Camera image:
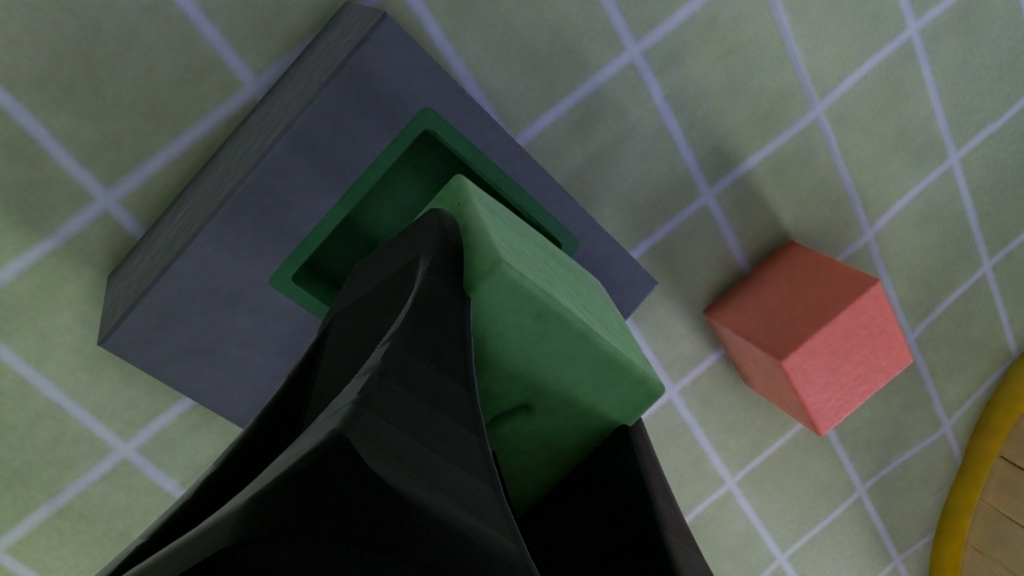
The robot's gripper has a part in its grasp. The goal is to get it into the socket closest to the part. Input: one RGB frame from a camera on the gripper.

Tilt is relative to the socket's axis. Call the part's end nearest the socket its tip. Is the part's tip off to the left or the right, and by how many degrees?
The right, 9°

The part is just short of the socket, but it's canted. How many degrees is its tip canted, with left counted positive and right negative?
-9°

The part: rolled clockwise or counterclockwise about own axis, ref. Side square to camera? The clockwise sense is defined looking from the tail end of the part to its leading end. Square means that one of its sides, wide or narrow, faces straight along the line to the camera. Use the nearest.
Counterclockwise

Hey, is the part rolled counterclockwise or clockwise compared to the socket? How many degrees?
3 degrees counterclockwise

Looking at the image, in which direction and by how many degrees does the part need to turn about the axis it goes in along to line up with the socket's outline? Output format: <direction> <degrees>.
clockwise 3

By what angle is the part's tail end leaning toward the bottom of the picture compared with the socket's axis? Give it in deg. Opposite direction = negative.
4

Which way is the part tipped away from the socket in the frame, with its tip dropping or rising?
rising

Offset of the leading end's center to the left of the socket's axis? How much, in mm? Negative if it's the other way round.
0.4

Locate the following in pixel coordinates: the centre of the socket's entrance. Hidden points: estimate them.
(435, 261)

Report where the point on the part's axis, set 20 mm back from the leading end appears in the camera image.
(491, 357)

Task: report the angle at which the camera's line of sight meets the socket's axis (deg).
25

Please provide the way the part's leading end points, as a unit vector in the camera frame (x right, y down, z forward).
[-0.22, -0.43, 0.87]

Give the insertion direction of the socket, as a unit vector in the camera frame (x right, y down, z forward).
[-0.37, -0.35, 0.86]

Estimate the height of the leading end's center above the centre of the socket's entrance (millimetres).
21.8

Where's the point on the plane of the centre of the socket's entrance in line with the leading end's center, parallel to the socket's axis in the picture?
(433, 260)

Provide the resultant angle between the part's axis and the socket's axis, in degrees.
9
